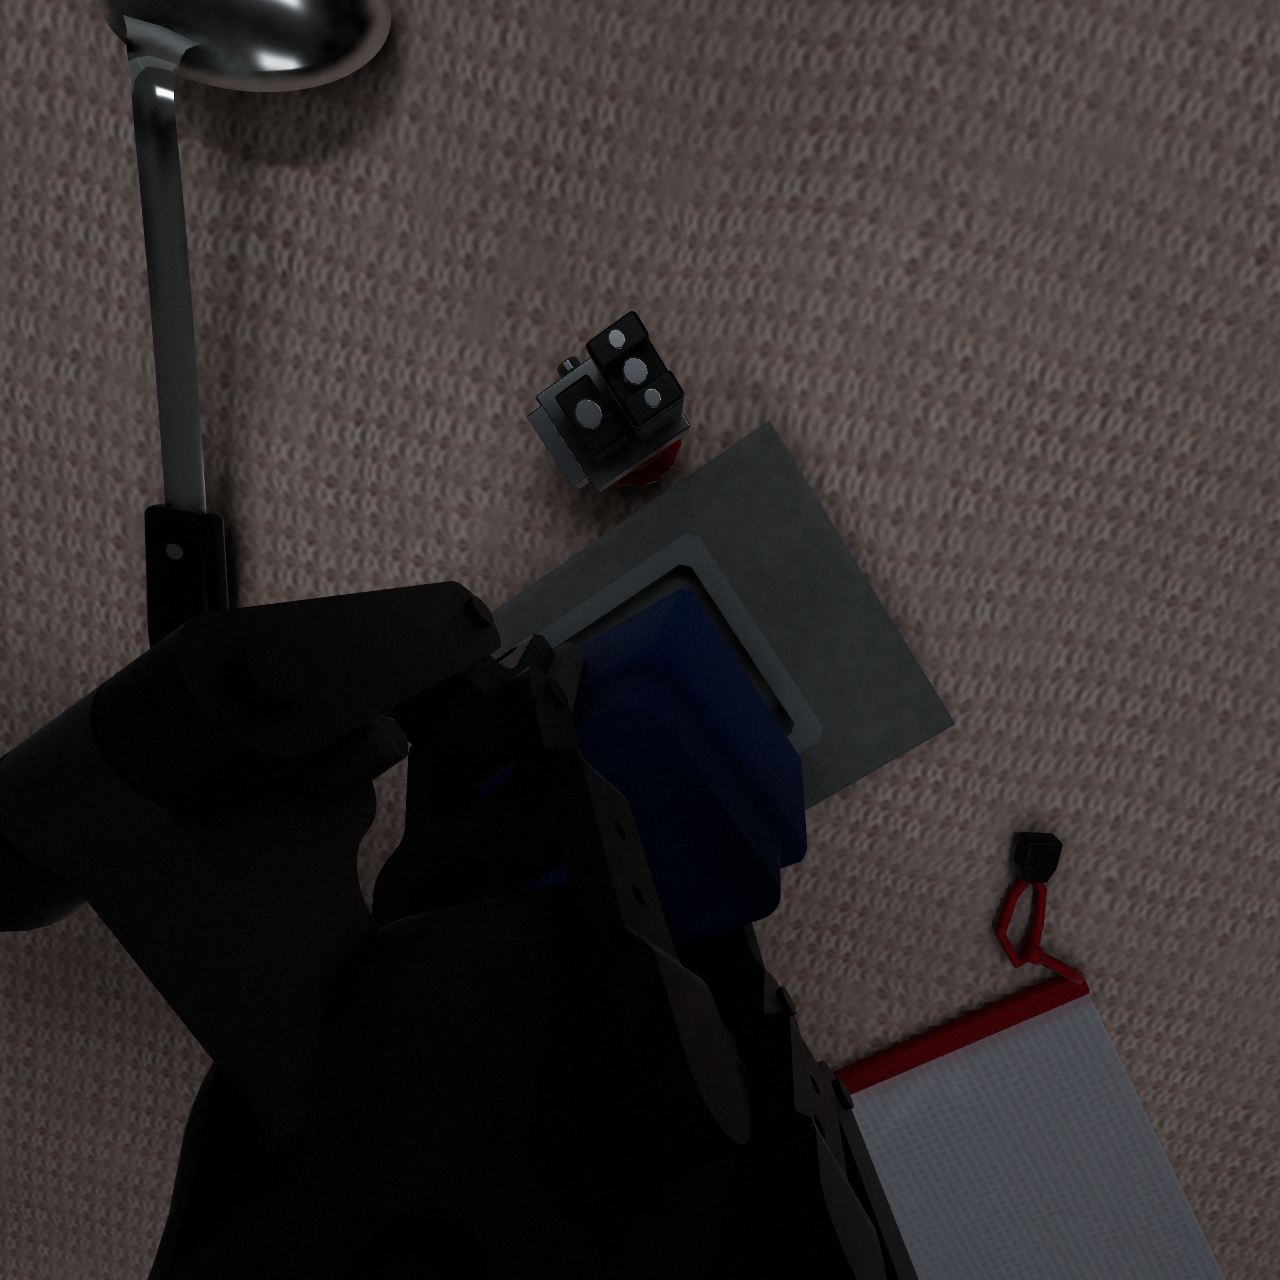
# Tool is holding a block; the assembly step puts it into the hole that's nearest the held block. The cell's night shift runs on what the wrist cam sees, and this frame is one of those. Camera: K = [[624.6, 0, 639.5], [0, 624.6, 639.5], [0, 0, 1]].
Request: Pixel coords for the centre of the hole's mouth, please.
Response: [654, 703]

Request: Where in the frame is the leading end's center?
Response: [652, 724]

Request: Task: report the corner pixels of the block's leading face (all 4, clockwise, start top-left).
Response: [508, 687], [688, 582], [805, 763], [623, 840]

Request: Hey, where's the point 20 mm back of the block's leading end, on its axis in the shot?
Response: [638, 764]

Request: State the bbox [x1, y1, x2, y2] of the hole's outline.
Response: [511, 559, 798, 833]

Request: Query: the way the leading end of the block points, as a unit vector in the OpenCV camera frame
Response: [0.20, -0.38, 0.91]

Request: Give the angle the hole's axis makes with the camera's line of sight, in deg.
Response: 17

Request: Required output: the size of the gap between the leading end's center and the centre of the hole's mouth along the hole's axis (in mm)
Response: 16.4

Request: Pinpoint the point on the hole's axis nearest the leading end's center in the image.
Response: [652, 720]

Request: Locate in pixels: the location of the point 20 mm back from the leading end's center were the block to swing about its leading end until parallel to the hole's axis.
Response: [650, 751]

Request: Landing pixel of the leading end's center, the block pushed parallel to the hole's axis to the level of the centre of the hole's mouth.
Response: [654, 706]

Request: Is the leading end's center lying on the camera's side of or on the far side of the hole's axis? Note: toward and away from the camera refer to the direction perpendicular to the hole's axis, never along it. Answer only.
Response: Far side

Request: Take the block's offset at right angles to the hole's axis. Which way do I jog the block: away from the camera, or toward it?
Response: toward

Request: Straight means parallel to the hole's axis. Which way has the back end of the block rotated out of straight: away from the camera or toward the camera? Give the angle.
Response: Away from the camera, 12°

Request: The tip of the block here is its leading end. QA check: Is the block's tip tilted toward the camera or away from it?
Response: The tip is tilted 12° toward the camera.

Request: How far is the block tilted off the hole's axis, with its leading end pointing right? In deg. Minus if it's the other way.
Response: 8

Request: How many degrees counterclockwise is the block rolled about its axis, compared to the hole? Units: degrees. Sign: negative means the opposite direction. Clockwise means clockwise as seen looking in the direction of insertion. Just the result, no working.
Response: -1

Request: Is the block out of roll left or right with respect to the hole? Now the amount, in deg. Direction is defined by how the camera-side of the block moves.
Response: 1° right
